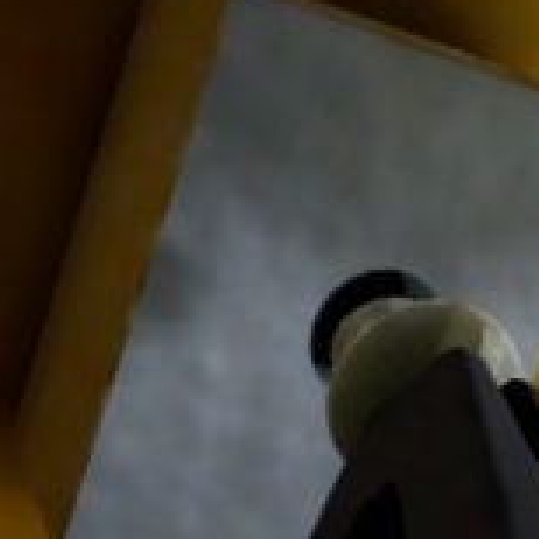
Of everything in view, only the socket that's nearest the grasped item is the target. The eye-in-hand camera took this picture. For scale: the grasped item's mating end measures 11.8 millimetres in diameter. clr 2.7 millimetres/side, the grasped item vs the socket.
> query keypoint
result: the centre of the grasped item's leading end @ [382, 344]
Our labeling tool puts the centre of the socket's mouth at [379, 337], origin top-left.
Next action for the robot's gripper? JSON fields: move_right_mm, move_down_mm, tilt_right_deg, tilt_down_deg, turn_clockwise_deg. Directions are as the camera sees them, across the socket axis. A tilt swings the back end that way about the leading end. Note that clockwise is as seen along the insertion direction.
{"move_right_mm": 5.8, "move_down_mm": 6.4, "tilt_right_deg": 2, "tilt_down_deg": -2, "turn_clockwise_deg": 0}
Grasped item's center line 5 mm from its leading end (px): [397, 361]
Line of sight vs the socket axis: 26.8 degrees
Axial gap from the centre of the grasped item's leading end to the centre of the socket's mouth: 19 mm
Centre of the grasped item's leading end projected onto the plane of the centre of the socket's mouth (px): [329, 293]
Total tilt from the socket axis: 2.8 degrees
